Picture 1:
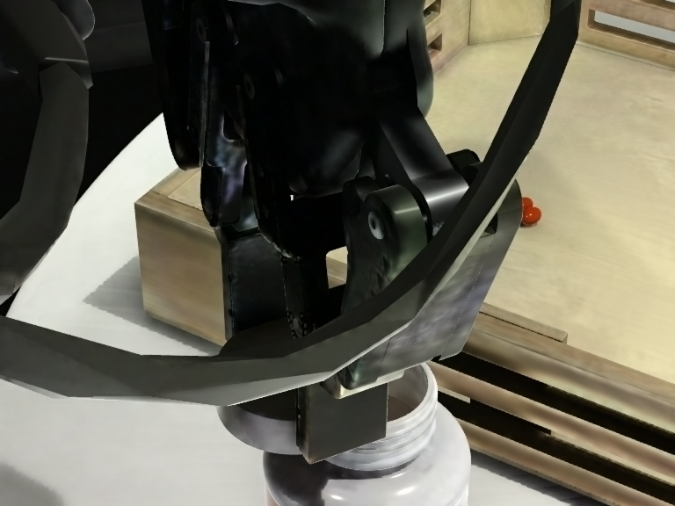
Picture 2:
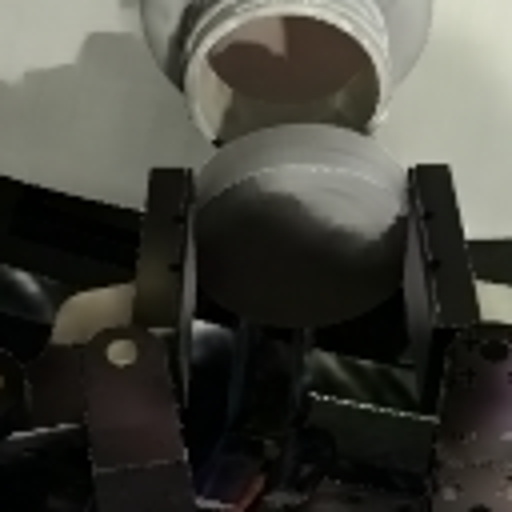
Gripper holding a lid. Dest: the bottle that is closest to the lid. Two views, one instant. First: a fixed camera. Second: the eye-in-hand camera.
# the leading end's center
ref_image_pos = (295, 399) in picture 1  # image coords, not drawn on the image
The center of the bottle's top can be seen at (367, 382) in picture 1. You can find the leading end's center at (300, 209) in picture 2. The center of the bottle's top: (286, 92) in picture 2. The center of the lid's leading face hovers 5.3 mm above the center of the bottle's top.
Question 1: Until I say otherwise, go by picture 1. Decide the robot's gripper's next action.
Move the lid 18.6 mm right and 12.1 mm to the far side. Then guide it straight on.
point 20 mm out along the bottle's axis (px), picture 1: (368, 322)
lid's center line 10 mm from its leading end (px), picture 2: (301, 249)
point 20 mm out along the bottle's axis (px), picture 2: (286, 169)
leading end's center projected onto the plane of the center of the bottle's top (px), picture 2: (300, 190)
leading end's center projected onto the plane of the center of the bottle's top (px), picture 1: (295, 414)
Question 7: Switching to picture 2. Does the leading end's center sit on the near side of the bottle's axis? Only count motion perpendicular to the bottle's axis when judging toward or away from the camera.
no
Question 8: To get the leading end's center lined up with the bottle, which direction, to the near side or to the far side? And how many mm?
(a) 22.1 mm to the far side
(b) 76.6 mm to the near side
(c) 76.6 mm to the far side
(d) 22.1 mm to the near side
d
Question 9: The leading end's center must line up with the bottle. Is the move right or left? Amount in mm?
2.3 mm left
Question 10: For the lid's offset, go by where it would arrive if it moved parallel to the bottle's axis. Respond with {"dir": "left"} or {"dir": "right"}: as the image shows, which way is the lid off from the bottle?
{"dir": "right"}
